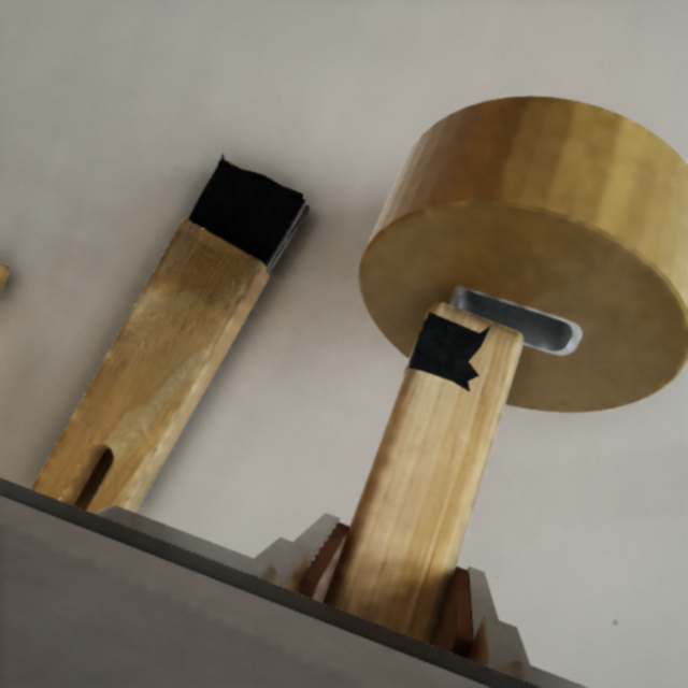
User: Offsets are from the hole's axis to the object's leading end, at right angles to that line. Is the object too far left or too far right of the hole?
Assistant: left
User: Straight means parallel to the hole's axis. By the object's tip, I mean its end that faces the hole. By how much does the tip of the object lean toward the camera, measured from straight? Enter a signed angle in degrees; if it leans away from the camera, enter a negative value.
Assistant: 6°
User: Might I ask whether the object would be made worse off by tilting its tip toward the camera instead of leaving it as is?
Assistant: Yes
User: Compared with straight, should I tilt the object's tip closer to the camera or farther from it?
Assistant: Farther from the camera.
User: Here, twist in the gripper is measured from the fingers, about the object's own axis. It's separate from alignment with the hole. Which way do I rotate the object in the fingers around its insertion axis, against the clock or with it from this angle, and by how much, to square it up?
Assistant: Against the clock, 6°
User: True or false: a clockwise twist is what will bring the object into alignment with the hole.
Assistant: False
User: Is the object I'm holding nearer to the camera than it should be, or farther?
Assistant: It's farther than it should be.
